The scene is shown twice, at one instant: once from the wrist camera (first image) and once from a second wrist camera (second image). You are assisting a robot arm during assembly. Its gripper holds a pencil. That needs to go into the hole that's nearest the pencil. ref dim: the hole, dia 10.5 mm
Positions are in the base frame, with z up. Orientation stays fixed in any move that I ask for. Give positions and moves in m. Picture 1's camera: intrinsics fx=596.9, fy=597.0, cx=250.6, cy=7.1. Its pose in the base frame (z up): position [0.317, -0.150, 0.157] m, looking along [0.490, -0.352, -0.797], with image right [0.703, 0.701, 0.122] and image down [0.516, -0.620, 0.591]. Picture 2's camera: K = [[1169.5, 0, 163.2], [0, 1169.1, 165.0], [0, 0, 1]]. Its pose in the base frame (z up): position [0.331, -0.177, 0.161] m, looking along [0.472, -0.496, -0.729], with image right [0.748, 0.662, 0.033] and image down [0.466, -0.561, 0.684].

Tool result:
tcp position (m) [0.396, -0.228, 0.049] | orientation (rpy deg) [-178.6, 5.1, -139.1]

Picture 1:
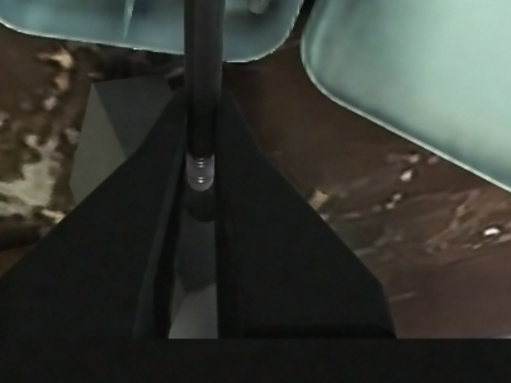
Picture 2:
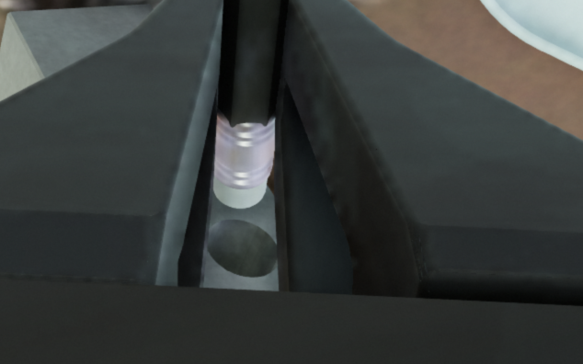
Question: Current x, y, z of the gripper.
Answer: [0.396, -0.228, 0.049]

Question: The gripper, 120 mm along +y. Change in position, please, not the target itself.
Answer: [0.000, 0.120, 0.000]

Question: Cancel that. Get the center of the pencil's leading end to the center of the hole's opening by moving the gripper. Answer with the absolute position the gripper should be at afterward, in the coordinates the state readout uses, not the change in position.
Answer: [0.403, -0.234, 0.051]
